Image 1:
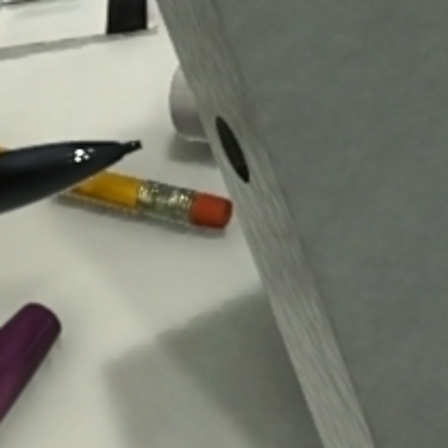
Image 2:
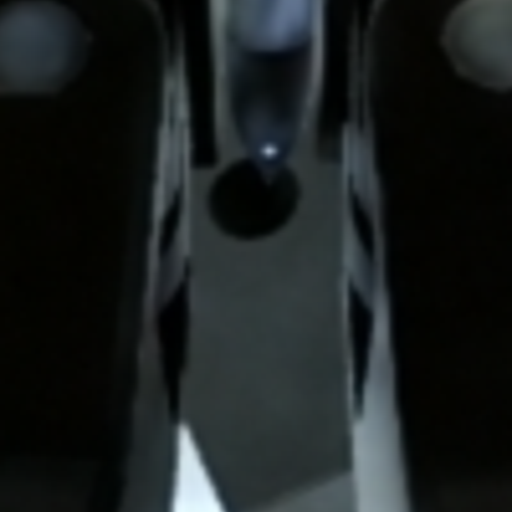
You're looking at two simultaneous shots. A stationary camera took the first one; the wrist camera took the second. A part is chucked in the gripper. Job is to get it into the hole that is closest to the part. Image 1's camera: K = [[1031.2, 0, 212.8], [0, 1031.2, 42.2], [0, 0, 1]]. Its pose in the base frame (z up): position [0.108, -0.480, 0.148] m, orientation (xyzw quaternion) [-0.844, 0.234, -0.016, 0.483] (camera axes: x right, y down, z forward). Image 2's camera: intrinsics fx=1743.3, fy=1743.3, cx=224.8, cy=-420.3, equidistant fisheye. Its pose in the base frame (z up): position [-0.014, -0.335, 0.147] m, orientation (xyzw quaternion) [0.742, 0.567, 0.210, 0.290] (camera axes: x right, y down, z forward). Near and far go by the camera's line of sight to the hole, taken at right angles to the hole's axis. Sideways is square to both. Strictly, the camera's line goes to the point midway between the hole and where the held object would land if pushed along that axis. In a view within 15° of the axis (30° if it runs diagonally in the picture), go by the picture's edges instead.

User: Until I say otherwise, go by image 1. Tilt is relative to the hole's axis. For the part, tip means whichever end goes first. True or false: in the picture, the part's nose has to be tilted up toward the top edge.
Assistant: True

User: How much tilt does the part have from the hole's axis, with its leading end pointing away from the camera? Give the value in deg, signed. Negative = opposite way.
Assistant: -12

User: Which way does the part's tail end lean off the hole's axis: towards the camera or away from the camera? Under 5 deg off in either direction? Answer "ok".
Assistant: away
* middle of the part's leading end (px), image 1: [141, 144]
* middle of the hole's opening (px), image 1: [232, 149]
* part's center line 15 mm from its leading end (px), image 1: [30, 174]
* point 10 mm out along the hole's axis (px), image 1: [164, 180]
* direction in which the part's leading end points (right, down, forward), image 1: [0.96, -0.26, 0.04]
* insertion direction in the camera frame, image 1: [0.89, -0.38, 0.25]
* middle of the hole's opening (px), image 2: [253, 197]
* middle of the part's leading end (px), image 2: [269, 175]
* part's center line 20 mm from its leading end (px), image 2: [269, 64]
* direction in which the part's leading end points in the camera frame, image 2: [0.02, 0.75, 0.67]
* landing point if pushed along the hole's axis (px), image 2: [296, 223]
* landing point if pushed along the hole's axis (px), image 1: [213, 112]

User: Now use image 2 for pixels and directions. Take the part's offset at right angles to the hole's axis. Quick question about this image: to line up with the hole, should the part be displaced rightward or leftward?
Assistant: It should be displaced leftward.

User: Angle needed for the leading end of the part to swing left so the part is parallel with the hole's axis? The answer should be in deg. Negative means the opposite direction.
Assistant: -13

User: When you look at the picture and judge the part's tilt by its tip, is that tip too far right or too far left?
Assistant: The tip is too far left.
